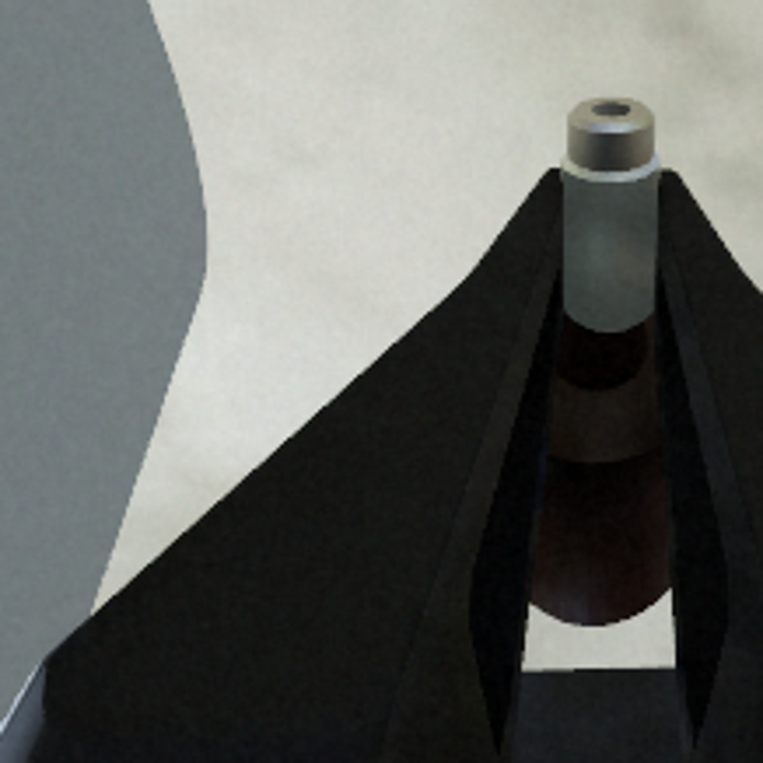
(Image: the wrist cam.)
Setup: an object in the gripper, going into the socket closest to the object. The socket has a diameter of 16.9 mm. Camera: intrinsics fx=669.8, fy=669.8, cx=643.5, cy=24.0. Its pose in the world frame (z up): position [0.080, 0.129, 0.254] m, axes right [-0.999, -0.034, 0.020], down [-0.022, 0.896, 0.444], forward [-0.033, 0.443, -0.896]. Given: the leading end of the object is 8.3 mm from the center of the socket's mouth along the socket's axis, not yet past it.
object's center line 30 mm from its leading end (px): (610, 134)

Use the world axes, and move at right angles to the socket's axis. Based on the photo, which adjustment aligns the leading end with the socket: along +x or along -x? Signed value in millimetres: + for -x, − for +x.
-1.7

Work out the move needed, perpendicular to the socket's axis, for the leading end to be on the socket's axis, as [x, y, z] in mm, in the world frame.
[1.7, 0.0, -0.4]
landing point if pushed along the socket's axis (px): (608, 345)
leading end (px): (609, 309)

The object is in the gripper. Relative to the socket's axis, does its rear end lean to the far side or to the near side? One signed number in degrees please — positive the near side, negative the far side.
-13

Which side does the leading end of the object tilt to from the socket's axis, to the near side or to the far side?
near side

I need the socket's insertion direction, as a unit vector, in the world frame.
[0.00, 1.00, 0.00]

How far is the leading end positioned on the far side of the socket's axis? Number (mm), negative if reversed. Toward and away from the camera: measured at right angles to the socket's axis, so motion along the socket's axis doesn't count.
-0.4
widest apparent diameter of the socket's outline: 102 px
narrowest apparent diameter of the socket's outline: 88 px
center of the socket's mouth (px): (598, 343)
